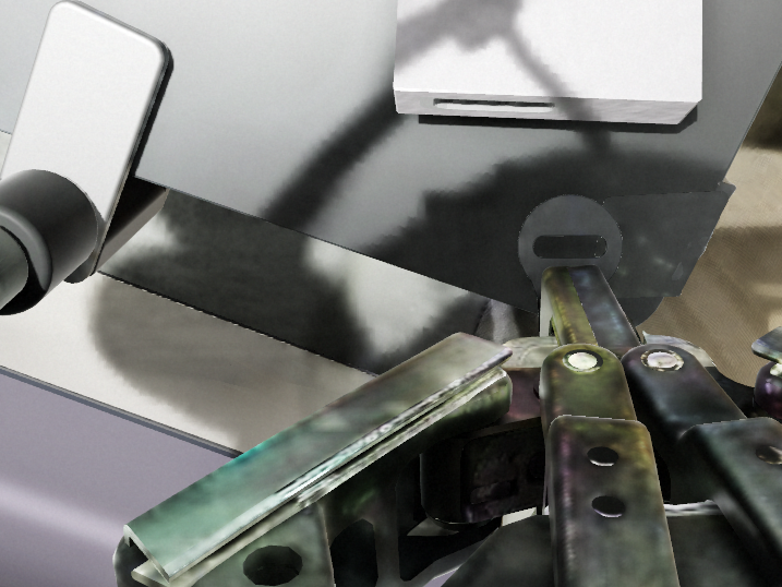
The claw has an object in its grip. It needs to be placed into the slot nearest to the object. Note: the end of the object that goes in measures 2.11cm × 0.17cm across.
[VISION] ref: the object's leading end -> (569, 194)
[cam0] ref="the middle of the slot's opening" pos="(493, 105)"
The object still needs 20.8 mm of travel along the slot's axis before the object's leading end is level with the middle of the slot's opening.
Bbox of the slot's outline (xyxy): [433, 98, 554, 112]
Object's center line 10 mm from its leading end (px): (569, 243)
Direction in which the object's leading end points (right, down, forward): [0.00, -1.00, 0.00]
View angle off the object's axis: 85 deg
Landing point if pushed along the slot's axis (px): (572, 96)

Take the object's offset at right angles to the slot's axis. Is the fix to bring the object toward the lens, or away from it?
Away from the lens, 7 mm.

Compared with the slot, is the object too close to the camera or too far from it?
Too close

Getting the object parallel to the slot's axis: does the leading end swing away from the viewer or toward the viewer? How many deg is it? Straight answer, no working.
8 deg away

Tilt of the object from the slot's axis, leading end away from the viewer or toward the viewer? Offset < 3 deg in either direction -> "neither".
Toward

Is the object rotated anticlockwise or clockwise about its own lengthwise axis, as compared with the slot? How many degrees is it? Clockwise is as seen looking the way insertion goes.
5 deg anticlockwise

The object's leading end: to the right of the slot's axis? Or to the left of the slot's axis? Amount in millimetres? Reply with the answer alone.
16 mm right

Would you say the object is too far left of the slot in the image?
No
